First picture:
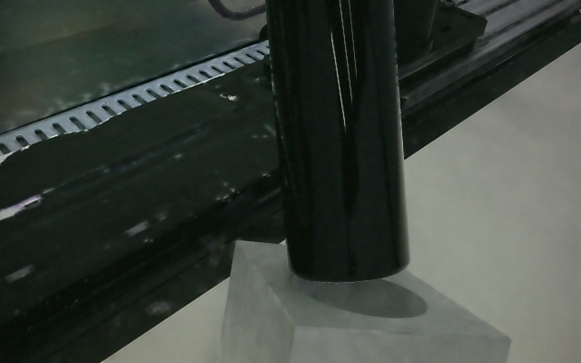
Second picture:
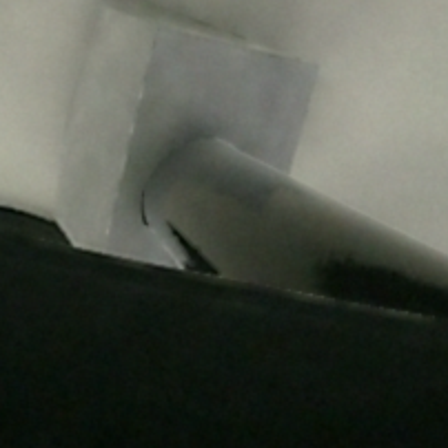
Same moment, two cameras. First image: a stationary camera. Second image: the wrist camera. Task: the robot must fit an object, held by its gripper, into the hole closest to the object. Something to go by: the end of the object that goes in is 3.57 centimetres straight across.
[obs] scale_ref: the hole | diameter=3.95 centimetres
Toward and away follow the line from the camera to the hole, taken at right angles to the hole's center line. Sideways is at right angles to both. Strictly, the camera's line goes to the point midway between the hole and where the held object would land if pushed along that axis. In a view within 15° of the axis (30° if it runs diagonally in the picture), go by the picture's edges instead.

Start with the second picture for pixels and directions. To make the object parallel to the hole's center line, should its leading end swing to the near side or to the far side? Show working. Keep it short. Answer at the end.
If it were straight, the object would be seen about 35° from end-on
It's seen about 20° from end-on
Its rear end leans 35 - 20 = 15° to the near side, so its leading end points to the far side
=> near side
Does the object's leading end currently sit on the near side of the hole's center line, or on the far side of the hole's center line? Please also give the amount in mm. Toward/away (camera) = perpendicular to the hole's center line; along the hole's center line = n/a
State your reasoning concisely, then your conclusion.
The second picture: leading end at (201,197), hole at (200,198)
The first picture: leading end at (349,268), hole at (359,291)
Let g be the gap along the axis, d the offset away from the second picture's camera, and s the offset downward in the second picture
s ≈ -0.4 mm
In the second picture it looks 0.0 mm out along the axis: 0.57 g + 0.82 d = 0.0
In the first picture it looks 5.7 mm out along the axis: 0.96 g - 0.01 d - 0.28 s = 5.7
Solving: g = 5.8 mm, d = -4.0 mm
=> 4.0 mm to the near side
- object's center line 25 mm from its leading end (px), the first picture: (342,183)
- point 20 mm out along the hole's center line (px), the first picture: (371,224)
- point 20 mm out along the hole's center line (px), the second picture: (232,223)
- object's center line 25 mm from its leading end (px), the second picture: (226,218)
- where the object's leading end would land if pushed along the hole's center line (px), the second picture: (192,190)
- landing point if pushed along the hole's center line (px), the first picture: (345,287)
